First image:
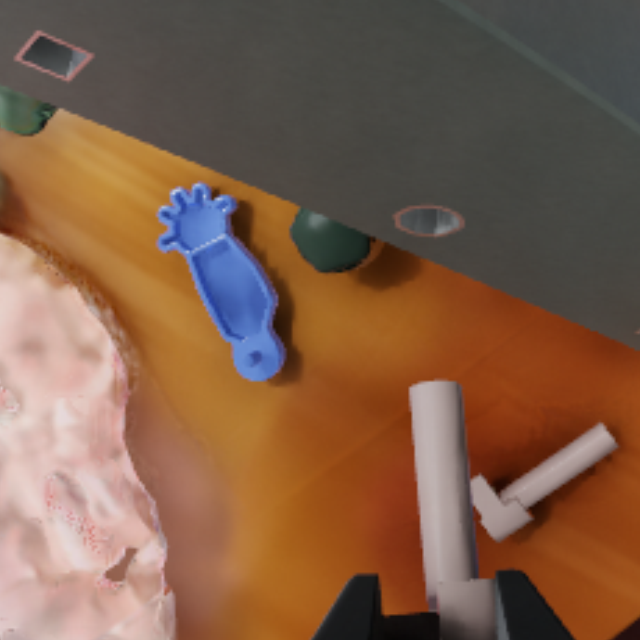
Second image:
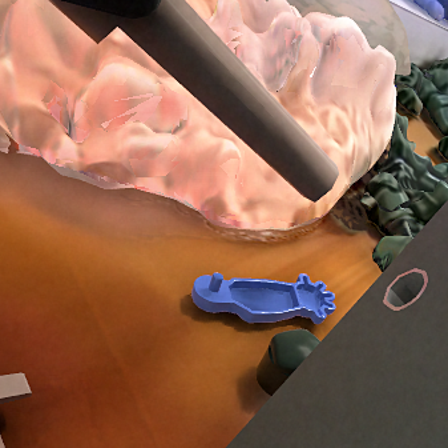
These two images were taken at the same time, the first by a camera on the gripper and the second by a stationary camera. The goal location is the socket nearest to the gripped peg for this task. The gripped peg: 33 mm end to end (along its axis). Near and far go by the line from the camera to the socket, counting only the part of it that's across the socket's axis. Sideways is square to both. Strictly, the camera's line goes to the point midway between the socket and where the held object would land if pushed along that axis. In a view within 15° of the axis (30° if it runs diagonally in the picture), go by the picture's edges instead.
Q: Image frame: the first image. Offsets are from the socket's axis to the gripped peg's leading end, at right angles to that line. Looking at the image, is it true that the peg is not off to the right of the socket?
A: No
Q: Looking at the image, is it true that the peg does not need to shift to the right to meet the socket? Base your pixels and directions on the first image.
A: Yes
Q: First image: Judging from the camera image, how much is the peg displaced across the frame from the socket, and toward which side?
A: 2 mm toward the right
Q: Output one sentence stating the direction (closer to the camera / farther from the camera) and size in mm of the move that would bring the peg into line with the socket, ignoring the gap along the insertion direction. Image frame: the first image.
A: Move it 2 mm farther from the camera.
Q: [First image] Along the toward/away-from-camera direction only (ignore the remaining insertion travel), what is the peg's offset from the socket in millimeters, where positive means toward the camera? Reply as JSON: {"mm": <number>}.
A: {"mm": 2}
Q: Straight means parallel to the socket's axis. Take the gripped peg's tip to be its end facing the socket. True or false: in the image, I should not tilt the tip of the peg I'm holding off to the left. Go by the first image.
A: True
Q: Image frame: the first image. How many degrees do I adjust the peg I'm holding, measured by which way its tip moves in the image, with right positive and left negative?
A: 7°
